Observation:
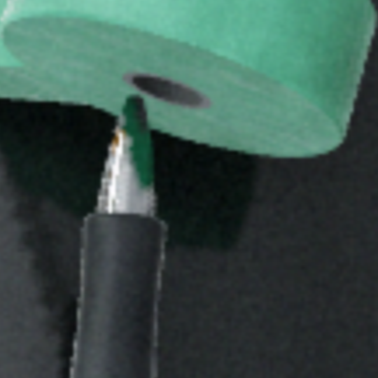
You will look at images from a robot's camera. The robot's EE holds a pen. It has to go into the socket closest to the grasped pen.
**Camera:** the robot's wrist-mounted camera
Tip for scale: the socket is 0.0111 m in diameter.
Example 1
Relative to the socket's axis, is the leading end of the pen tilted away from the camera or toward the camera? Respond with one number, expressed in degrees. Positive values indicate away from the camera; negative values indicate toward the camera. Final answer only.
1

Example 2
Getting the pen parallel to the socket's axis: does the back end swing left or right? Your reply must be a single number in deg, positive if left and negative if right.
13

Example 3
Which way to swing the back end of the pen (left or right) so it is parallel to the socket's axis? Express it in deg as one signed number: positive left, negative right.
13
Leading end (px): (135, 97)
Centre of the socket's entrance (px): (167, 90)
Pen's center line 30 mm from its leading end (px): (118, 305)
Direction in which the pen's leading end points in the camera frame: [0.09, -0.93, 0.36]
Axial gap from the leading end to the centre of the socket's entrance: 2.4 mm
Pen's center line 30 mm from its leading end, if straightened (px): (70, 295)
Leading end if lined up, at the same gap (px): (162, 105)
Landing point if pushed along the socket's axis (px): (140, 82)
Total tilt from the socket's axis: 13°
